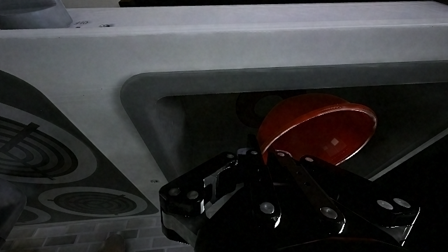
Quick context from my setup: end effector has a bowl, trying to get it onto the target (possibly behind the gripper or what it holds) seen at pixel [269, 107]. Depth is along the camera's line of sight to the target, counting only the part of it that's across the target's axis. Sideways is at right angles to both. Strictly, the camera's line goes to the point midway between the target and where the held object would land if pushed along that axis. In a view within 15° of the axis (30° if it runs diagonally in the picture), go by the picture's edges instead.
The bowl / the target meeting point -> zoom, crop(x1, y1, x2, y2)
crop(210, 50, 340, 180)
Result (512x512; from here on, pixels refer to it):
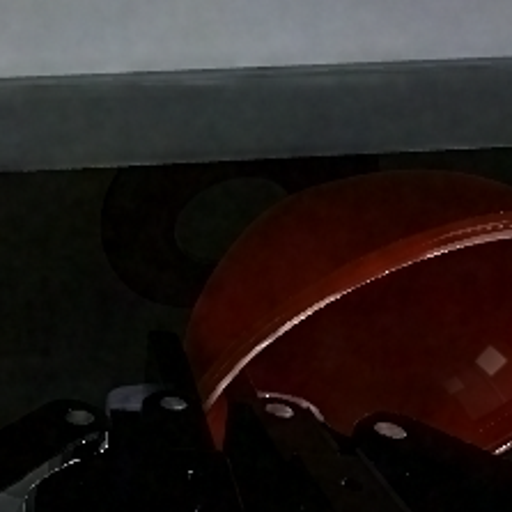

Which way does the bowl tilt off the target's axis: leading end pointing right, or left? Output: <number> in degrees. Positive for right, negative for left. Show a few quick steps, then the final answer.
Leading end at (309, 253)
50 mm back along its center line: (400, 391)
If it were straight, that would be at (377, 400)
The difference has a component of 24.2 px right
At about 4.52 px/mm, that's 24.2 / 4.52 = 5.4 mm
Its back end leans asin(5.4 / 50) = 6° that way, so its leading end points left
Answer: -6
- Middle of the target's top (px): (233, 224)
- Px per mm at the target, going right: 3.3
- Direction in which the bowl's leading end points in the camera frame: [-0.17, -0.71, 0.69]
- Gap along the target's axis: 20.2 mm
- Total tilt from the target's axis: 6°
